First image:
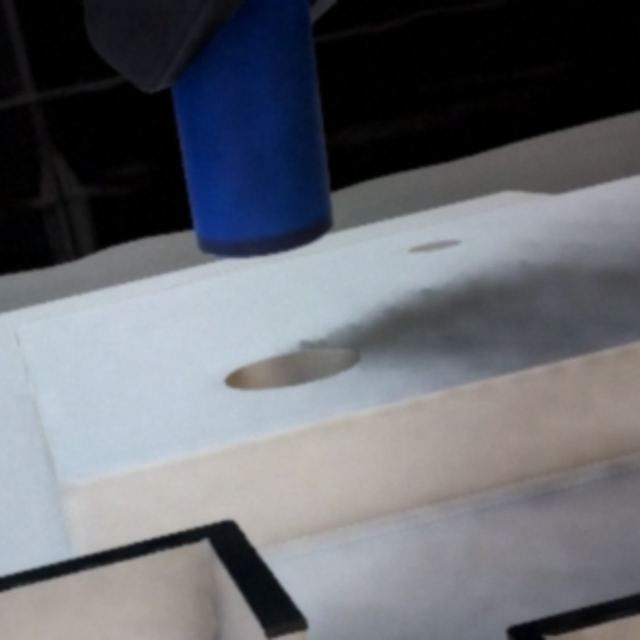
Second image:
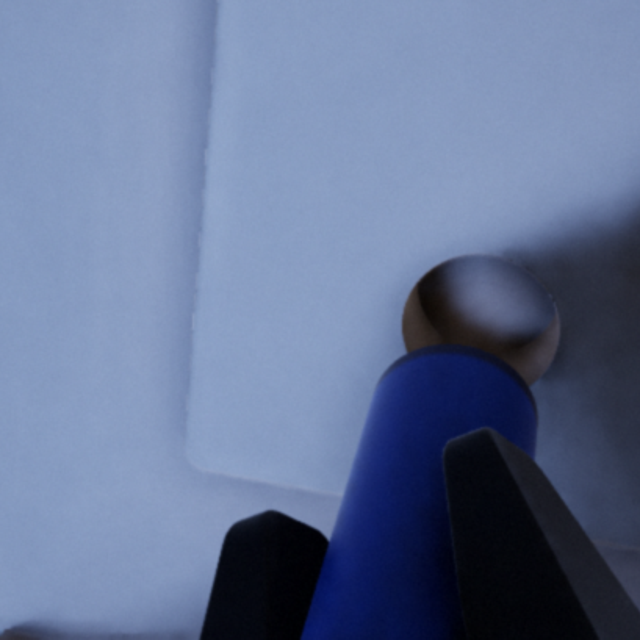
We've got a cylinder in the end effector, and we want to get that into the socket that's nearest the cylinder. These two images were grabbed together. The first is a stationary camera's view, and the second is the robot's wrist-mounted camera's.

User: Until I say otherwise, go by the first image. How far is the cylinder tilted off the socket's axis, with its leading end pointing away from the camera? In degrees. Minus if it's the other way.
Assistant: 8
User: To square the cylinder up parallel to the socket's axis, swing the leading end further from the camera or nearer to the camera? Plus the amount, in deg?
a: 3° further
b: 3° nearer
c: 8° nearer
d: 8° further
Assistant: c
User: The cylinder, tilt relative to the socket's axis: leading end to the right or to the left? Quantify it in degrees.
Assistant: left, 2°
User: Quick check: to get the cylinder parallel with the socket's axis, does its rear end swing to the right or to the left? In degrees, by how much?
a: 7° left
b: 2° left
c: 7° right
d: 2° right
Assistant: b
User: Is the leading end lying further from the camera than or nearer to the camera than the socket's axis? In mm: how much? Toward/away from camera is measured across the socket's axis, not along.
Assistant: nearer, 2.6 mm
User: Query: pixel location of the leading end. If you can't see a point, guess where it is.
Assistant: (265, 237)
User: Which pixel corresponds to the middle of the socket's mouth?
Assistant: (291, 367)
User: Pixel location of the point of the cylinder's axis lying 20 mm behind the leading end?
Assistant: (240, 66)
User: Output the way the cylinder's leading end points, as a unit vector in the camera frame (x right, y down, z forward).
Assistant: [0.20, 0.90, 0.39]
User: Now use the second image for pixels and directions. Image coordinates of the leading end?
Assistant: (454, 413)
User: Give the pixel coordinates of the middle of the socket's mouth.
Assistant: (480, 329)
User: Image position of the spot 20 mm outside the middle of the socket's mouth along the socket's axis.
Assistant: (464, 405)
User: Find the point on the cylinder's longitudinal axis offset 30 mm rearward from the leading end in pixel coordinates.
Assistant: (412, 621)
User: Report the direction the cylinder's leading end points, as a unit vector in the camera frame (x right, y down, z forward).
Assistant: [0.18, -0.47, 0.87]
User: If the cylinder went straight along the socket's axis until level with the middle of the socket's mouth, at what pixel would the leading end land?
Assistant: (468, 348)
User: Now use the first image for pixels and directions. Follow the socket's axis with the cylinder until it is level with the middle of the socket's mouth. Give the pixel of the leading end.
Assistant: (289, 373)
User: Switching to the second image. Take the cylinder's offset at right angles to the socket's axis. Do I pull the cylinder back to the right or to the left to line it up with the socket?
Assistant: right
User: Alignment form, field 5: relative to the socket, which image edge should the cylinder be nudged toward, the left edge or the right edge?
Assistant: Right edge
